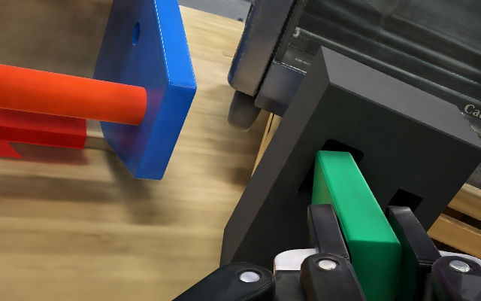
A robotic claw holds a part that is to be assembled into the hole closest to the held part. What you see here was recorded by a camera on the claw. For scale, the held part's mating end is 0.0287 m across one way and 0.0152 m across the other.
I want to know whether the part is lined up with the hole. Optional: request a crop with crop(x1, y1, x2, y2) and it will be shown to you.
crop(190, 41, 450, 301)
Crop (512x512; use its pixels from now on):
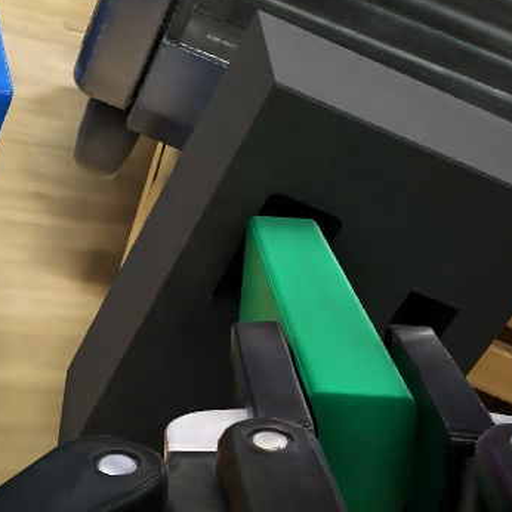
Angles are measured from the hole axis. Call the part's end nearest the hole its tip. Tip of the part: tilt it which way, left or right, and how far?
3.2° to the right
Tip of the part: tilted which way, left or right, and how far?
3.2° to the left
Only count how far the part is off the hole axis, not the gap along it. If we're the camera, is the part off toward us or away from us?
away from us
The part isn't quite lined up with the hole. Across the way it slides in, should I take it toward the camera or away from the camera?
toward
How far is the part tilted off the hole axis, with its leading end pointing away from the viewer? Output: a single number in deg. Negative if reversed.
13.2
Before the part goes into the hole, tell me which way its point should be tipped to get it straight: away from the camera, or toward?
Toward
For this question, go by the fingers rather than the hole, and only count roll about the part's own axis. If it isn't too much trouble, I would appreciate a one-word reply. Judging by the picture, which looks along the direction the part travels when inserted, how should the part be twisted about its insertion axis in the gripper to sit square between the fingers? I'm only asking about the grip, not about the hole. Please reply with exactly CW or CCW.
CCW
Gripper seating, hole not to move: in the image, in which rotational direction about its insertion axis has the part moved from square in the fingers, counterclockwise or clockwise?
Clockwise
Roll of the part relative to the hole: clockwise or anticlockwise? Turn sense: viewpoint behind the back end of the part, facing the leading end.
anticlockwise
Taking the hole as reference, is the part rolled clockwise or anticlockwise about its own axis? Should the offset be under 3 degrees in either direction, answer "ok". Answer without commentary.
anticlockwise
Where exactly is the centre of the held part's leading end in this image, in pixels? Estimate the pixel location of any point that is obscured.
[277, 279]
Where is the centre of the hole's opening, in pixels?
[274, 261]
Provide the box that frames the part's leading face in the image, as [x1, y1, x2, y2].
[237, 214, 318, 342]
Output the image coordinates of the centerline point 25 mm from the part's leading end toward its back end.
[291, 320]
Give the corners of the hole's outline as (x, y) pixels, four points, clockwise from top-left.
[272, 190], [345, 220], [277, 328], [207, 300]
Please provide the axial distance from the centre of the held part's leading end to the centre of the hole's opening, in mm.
3.6
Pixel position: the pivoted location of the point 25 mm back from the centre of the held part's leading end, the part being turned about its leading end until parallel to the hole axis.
[288, 346]
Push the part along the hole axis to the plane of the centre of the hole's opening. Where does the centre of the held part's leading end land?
[275, 270]
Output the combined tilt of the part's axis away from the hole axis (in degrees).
13.6
